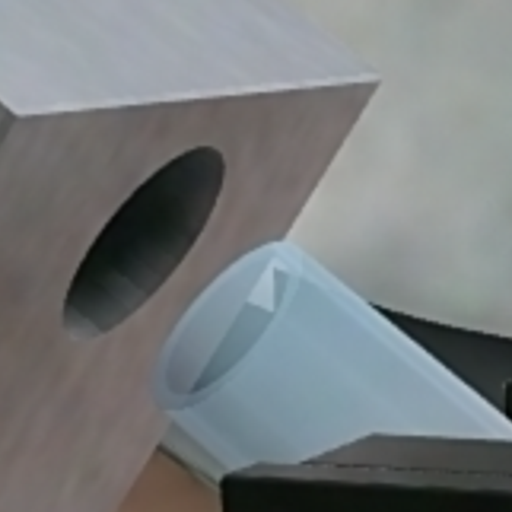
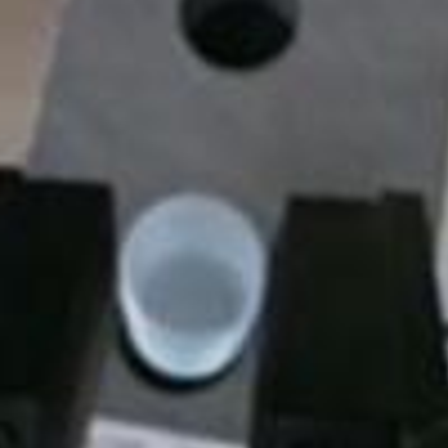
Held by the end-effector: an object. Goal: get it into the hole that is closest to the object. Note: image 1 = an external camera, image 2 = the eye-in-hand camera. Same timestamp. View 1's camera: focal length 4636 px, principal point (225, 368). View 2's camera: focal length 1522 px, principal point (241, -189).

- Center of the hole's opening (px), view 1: (144, 244)
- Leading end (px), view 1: (227, 326)
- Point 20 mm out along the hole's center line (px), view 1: (349, 407)
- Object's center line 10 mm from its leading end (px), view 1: (326, 411)
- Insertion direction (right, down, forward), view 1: [-0.74, -0.59, 0.32]
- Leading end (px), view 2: (189, 311)
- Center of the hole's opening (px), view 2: (179, 322)
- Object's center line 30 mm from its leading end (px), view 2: (193, 269)
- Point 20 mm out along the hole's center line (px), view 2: (168, 297)
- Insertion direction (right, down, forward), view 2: [0.03, 0.45, 0.89]
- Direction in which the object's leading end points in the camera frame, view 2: [-0.04, 0.44, 0.89]
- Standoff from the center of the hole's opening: 10 mm
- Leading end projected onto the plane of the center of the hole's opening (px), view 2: (193, 322)
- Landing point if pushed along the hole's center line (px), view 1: (130, 249)
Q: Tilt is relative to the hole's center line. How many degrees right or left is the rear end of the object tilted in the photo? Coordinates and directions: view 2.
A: 4° right.
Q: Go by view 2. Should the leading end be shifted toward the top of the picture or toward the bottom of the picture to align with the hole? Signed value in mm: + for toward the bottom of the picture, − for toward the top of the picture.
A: 0
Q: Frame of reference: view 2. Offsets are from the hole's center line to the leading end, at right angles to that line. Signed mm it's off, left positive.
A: -2 mm
